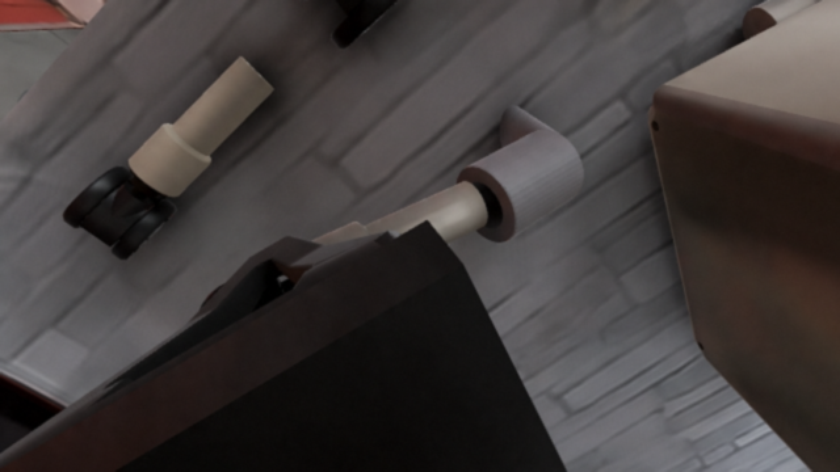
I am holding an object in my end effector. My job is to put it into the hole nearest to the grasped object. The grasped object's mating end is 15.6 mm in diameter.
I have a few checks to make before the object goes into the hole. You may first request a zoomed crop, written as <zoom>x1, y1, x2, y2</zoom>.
<zoom>410, 120, 550, 260</zoom>
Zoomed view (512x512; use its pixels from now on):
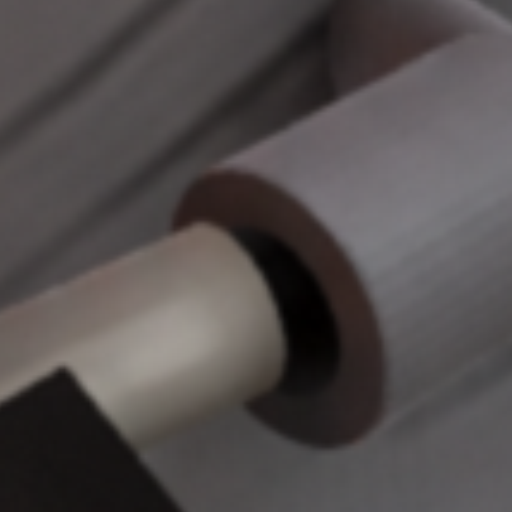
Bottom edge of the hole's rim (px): [319, 396]
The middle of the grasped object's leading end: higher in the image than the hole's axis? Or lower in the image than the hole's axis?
Higher
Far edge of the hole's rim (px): [226, 339]
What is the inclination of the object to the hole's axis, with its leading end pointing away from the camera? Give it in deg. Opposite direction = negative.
-10
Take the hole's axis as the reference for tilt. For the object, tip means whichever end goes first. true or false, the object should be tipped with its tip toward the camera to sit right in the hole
false
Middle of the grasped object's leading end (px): [237, 305]
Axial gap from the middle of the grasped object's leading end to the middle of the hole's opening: 2 mm
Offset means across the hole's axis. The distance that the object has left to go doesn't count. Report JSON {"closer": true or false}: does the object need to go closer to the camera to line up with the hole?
{"closer": true}
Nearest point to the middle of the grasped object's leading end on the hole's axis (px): [257, 321]
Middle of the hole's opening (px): [271, 313]
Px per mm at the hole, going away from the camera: 6.5
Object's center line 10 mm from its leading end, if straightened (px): [151, 355]
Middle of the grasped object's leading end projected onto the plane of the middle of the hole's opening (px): [251, 297]
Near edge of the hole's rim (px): [321, 285]
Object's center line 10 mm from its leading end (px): [139, 351]
